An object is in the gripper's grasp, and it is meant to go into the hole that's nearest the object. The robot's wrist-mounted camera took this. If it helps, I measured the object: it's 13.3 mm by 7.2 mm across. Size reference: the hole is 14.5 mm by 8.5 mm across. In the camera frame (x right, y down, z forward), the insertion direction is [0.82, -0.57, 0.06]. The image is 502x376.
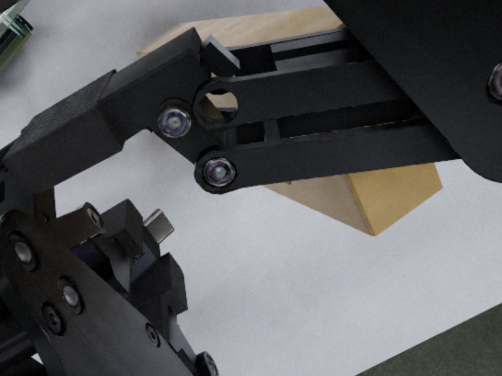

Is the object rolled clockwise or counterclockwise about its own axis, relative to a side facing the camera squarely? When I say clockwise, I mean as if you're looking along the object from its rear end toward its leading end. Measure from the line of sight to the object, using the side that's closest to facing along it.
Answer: clockwise

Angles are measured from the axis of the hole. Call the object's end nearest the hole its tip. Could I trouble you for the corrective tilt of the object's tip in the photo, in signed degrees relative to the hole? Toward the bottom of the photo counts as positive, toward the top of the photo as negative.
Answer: +8°

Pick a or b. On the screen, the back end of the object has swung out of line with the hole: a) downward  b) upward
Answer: a

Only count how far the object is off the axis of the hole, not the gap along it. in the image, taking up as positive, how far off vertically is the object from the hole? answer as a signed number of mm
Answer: +4.6 mm

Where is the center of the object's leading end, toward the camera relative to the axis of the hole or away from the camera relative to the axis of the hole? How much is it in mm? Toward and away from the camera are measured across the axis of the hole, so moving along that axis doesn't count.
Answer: toward, 2.5 mm

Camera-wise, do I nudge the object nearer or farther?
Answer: farther

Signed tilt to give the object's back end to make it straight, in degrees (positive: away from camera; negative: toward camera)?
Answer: +8°

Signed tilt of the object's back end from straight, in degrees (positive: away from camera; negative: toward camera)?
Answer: -8°
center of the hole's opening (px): (275, 162)
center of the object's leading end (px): (166, 219)
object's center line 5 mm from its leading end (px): (153, 231)
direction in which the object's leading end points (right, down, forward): [0.72, -0.66, 0.21]

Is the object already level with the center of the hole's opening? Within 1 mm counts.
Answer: no
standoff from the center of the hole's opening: 35.1 mm
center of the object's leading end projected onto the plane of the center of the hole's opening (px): (268, 147)
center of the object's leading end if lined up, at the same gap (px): (175, 233)
